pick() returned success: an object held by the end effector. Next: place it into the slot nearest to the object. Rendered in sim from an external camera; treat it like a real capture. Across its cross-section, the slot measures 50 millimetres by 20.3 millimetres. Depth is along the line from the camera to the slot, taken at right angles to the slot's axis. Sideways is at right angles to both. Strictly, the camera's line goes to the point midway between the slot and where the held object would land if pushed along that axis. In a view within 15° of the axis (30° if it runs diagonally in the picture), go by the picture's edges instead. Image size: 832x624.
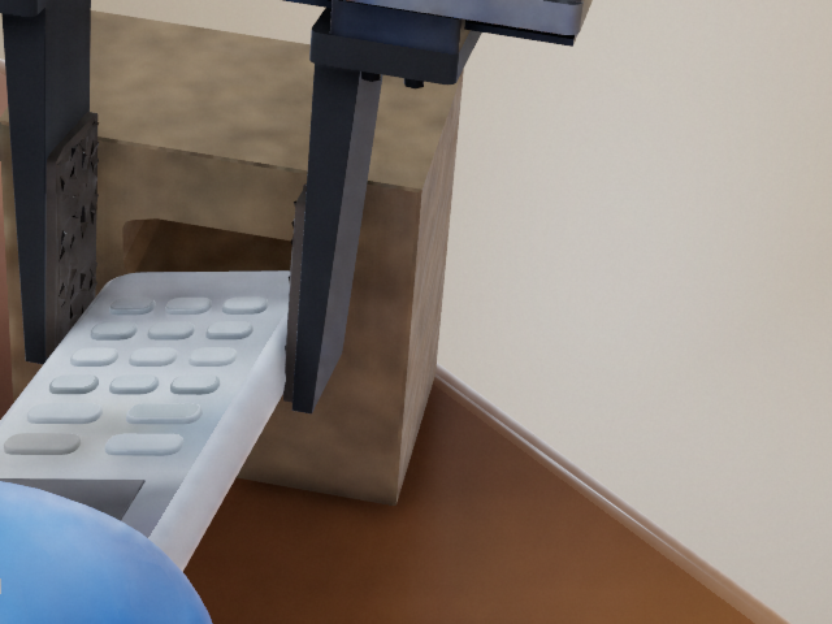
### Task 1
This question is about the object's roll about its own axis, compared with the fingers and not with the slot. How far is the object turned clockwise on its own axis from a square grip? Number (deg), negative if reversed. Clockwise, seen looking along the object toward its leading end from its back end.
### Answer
-11
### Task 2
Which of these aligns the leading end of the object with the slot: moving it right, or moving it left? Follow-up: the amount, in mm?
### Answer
0.3 mm right
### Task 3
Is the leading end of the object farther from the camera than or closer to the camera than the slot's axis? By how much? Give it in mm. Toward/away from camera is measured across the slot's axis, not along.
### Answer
0.2 mm farther
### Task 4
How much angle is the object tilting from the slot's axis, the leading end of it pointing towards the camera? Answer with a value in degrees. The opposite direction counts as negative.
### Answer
-11
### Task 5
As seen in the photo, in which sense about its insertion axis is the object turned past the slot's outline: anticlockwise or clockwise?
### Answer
anticlockwise
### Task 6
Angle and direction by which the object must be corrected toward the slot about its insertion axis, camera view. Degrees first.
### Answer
11° clockwise
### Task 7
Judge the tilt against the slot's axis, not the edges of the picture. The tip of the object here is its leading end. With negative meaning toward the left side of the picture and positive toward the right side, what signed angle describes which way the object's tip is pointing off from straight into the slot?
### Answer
+4°
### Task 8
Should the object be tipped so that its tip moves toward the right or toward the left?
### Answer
Its tip should move toward the left.
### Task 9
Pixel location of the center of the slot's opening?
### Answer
(234, 269)
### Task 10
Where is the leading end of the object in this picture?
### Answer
(220, 297)
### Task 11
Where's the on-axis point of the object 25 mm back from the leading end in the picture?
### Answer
(188, 345)
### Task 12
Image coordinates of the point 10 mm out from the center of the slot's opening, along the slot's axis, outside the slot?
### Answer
(222, 296)
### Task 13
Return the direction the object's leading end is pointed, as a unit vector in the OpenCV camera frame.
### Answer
[0.18, -0.40, 0.90]
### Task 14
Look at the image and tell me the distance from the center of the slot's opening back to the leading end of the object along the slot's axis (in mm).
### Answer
10.4
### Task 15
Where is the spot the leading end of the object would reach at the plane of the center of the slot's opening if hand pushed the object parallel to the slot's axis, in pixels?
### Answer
(232, 270)
